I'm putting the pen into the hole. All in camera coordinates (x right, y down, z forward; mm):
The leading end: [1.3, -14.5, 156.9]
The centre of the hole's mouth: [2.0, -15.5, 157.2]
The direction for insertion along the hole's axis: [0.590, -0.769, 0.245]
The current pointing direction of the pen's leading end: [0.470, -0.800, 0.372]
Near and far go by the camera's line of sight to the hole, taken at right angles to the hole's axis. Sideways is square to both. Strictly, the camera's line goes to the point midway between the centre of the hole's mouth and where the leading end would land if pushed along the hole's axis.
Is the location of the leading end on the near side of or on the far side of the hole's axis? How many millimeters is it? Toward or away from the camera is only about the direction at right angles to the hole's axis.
0 mm
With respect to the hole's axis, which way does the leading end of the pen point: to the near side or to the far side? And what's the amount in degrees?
8° to the far side
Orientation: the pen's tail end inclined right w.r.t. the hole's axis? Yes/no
Yes
